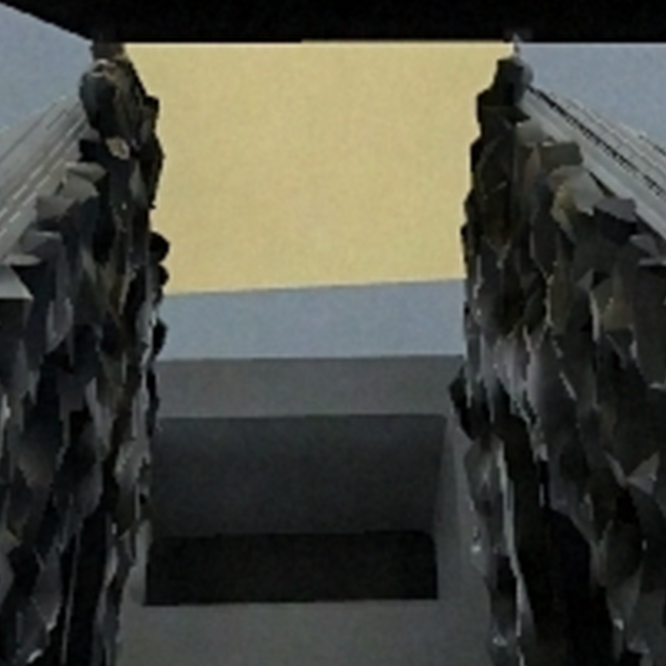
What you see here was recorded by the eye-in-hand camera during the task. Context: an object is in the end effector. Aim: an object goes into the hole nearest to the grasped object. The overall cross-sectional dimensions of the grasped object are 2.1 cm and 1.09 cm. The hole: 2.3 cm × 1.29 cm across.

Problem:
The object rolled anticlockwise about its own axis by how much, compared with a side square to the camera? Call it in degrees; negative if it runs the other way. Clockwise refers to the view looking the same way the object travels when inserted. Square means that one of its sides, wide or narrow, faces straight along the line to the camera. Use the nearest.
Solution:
4.5
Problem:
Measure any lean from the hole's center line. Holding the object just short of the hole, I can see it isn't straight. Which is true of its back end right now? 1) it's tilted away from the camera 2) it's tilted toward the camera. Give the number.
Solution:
1
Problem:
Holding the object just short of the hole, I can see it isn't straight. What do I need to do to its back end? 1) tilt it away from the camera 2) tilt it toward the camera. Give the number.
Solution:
2
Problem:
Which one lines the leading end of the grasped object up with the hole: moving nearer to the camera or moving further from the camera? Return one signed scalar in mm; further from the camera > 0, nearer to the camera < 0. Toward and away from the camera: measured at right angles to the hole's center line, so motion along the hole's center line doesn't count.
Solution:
-1.5
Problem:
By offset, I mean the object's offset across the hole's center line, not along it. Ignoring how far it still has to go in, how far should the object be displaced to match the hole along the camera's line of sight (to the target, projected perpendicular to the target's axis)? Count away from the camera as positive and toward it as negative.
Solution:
-1.5 mm
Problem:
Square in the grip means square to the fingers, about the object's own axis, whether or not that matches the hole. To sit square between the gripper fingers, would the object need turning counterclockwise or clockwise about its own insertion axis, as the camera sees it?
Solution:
Clockwise
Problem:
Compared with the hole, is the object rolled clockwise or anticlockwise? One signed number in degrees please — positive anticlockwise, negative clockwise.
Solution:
2.5
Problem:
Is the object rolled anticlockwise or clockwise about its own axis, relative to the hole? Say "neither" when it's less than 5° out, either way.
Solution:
neither
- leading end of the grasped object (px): (306, 215)
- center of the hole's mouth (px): (296, 505)
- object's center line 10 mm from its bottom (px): (310, 100)
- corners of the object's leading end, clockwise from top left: (134, 150), (467, 135), (490, 284), (128, 303)
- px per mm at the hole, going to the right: 14.0
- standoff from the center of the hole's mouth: 34.6 mm
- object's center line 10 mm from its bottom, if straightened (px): (310, 118)
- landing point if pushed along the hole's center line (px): (295, 483)
